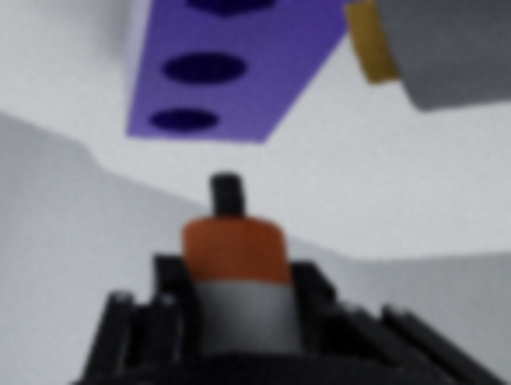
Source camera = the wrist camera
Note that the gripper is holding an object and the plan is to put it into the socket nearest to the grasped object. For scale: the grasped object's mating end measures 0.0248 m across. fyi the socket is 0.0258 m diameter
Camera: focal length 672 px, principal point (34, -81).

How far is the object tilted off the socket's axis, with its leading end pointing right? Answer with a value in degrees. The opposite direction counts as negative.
0
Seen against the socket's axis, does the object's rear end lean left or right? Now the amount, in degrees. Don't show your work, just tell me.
0 degrees
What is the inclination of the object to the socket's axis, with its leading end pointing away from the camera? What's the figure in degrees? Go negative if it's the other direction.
0
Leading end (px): (225, 175)
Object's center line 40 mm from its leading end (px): (243, 343)
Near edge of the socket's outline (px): (202, 52)
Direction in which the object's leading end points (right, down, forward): [0.05, -0.81, 0.58]
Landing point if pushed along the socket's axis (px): (214, 69)
